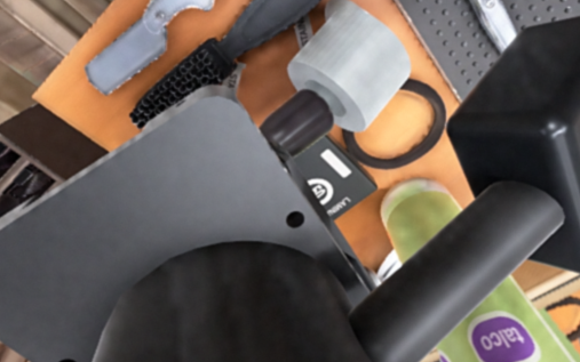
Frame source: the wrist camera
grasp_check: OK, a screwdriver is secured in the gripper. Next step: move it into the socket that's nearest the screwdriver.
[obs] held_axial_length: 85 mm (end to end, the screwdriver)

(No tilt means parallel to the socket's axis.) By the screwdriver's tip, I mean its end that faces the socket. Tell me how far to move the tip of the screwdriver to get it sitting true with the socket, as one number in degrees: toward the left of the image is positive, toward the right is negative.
10.7°
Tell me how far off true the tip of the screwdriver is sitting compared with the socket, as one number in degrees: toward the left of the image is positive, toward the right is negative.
-10.7°
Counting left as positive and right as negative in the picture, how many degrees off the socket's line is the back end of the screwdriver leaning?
10.7°
